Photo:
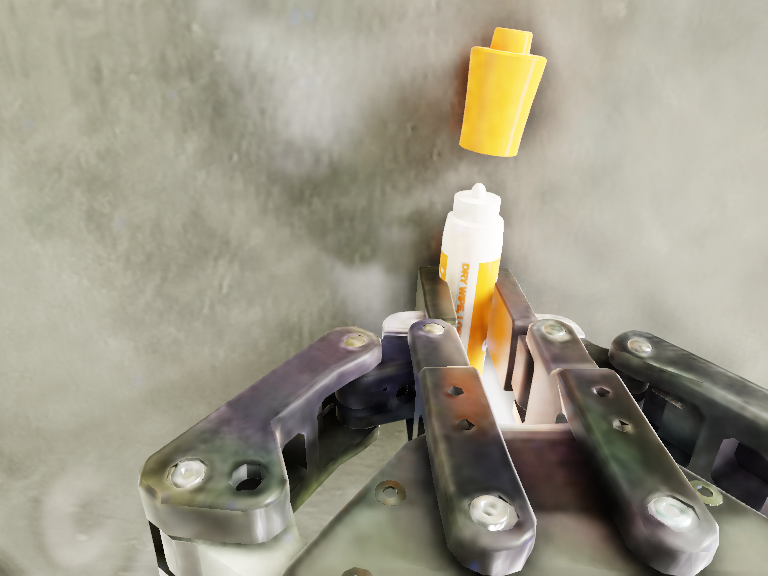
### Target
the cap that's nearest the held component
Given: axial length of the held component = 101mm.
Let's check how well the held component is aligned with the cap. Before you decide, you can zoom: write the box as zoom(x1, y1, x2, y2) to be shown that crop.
zoom(370, 90, 590, 310)
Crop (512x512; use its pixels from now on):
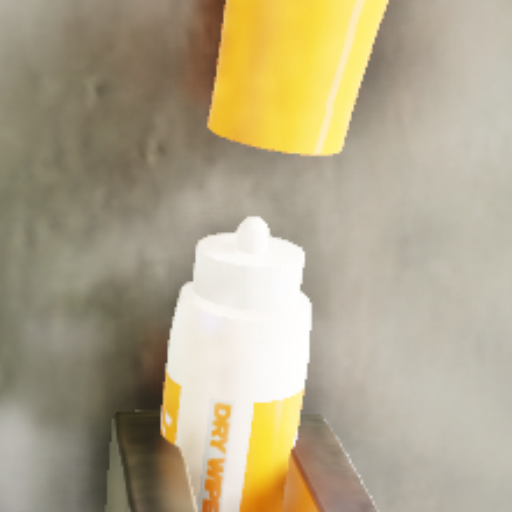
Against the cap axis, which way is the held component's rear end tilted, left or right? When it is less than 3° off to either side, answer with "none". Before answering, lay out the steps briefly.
Leading end at (254, 217)
30 mm back along its center line: (225, 444)
If it were straight, that would be at (204, 444)
The difference has a component of 20.7 px right
At about 7.86 px/mm, that's 20.7 / 7.86 = 2.6 mm
Its rear end leans asin(2.6 / 30) = 5° that way, so its leading end points left
=> Right
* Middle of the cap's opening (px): (274, 136)
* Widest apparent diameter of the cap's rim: 123 px
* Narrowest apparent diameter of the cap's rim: 23 px
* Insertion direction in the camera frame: [0.14, -0.88, -0.45]
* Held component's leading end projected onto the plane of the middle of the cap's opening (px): (272, 137)
